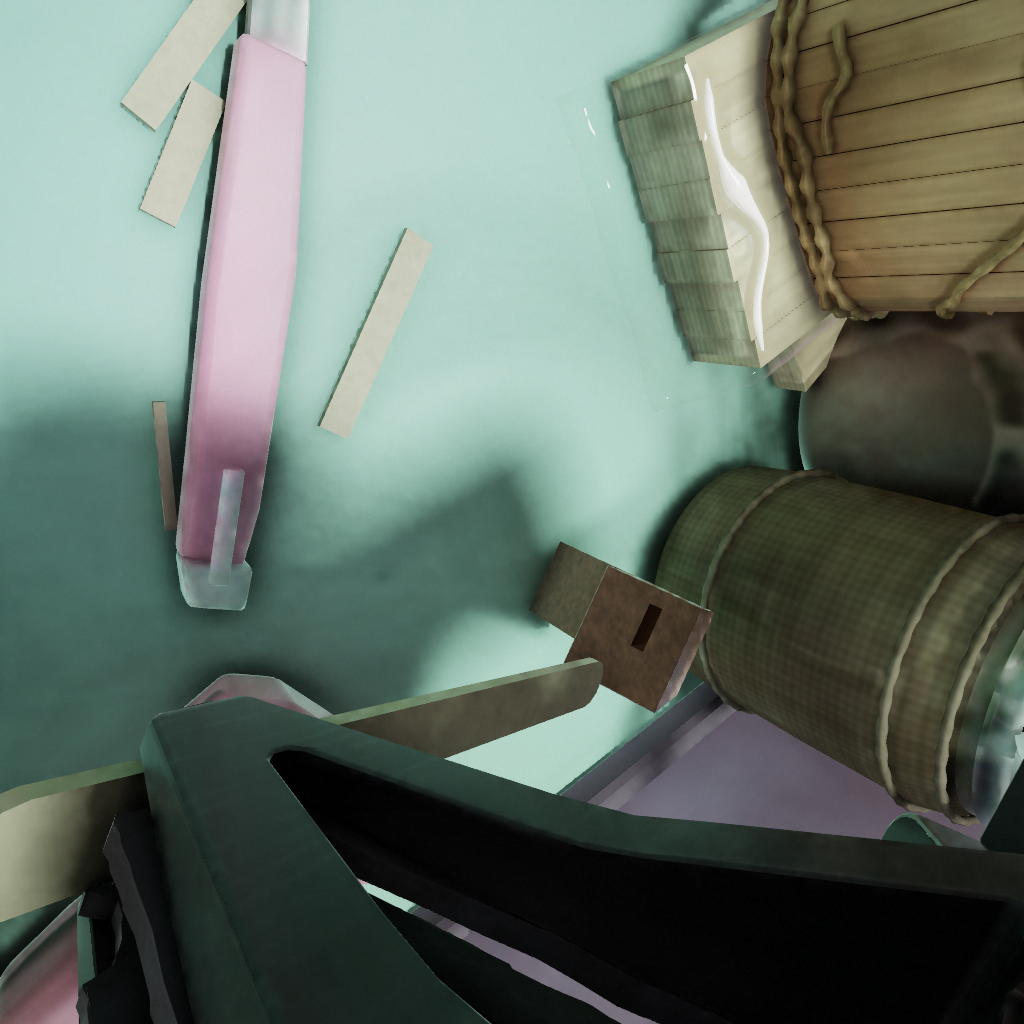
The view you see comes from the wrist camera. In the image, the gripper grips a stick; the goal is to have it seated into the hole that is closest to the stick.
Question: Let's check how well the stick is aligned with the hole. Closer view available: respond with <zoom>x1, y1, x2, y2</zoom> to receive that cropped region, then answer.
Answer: <zoom>510, 550, 760, 800</zoom>
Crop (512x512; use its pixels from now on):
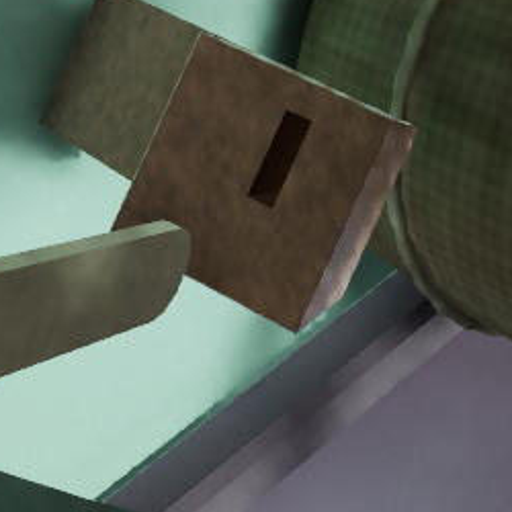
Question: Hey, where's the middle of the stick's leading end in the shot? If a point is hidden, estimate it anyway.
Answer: (177, 264)
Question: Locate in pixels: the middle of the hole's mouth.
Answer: (279, 158)
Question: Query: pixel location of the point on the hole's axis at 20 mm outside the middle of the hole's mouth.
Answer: (249, 158)
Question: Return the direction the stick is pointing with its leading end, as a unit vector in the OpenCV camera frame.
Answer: [0.50, 0.09, 0.86]
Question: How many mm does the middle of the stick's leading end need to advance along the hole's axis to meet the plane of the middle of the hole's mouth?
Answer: Hard to tell when looking along the axis: about 12 to 30 mm. A look from the side would settle it.
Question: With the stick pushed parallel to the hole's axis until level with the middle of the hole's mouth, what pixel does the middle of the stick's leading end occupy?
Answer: (218, 252)
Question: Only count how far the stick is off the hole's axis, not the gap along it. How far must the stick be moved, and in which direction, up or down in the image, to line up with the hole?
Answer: 10.4 mm up
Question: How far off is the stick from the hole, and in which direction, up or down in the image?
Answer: 10.4 mm down
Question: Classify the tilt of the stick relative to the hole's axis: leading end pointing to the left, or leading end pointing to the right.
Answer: Right
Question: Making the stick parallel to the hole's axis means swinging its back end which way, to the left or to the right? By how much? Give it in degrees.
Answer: Right, 11°
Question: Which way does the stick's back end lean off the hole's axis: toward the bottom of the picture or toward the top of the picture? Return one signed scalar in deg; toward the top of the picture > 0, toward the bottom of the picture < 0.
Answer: -3
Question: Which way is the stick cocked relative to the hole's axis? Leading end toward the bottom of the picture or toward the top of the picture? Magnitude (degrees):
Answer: Up, 3°
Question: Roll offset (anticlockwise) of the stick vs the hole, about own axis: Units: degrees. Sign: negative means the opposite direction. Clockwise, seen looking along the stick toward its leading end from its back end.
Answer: 5
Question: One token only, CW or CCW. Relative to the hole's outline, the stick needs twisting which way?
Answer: CW
